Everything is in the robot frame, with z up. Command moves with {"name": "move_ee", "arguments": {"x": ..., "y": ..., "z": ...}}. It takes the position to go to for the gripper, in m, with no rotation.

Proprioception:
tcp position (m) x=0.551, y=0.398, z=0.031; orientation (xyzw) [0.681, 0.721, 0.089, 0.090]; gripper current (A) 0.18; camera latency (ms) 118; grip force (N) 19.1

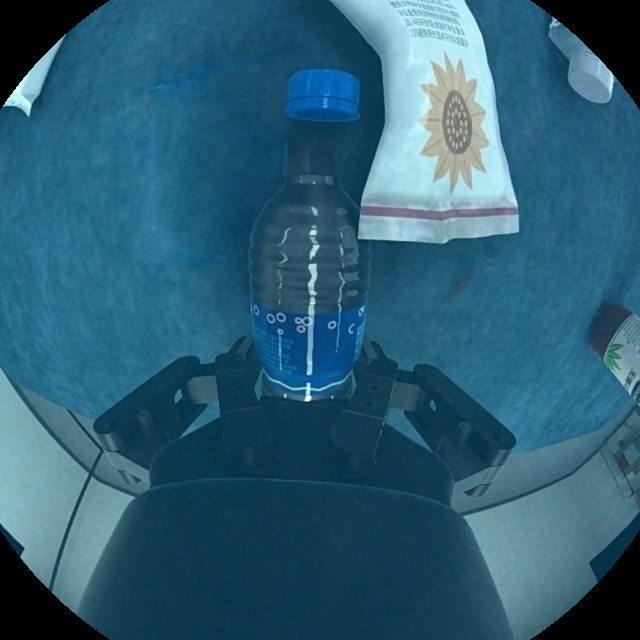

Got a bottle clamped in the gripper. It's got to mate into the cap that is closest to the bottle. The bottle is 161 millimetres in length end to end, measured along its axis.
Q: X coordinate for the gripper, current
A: 0.551 m
